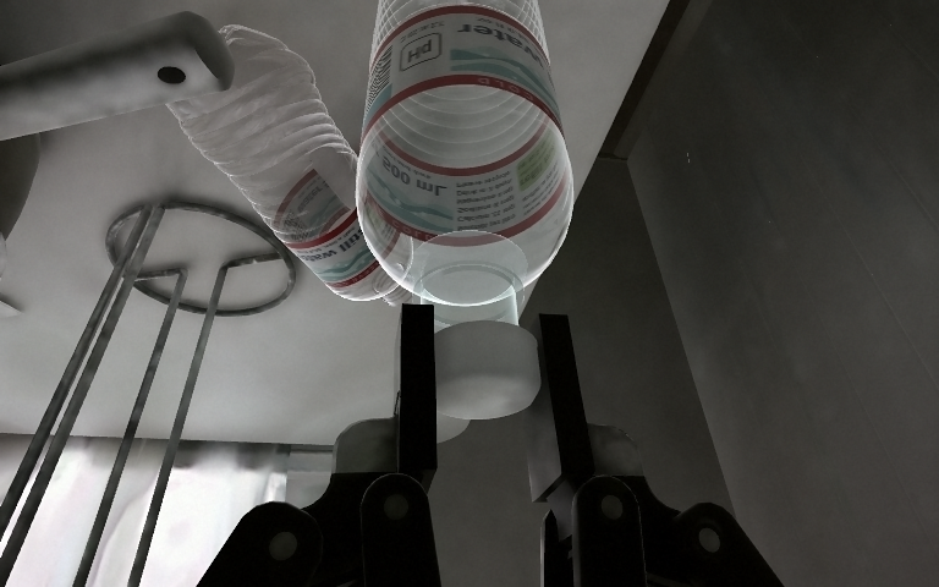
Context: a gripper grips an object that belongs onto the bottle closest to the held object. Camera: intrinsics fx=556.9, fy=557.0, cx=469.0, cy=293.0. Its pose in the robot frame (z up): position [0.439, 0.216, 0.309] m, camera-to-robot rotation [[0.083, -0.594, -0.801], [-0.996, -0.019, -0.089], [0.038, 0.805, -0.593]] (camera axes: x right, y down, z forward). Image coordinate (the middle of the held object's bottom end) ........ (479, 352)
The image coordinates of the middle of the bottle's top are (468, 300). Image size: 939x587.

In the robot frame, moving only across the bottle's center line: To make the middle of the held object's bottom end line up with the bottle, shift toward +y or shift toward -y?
+y

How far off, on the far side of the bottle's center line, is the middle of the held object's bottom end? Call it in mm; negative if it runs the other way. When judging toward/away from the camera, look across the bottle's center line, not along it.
0.4

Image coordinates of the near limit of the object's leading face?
(478, 320)

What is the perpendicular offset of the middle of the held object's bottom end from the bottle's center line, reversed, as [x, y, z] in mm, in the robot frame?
[0.1, 2.2, 0.0]

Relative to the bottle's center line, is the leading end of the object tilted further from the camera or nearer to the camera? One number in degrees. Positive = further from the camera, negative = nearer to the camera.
0.1

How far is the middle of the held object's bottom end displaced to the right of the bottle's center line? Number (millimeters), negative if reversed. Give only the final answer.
2.2

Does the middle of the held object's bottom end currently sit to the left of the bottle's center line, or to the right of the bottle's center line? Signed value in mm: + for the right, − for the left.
2.2

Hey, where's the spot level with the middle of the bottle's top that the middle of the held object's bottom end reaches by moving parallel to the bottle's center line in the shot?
(476, 300)

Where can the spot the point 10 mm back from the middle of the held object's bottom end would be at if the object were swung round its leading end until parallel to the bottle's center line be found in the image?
(482, 391)

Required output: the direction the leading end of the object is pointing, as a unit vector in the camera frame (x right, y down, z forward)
[-0.05, -0.80, 0.59]

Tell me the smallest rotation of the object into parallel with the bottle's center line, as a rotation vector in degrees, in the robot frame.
[-1, 0, 0]

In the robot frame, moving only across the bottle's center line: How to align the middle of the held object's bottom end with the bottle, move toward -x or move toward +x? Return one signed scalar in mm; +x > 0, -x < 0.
0.1

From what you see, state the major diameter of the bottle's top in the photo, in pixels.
113

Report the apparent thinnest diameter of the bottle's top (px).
66

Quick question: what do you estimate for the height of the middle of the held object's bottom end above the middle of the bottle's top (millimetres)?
15.2

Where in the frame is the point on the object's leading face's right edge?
(538, 349)

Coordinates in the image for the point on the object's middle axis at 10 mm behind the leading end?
(482, 391)

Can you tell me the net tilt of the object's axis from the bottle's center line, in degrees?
0.6
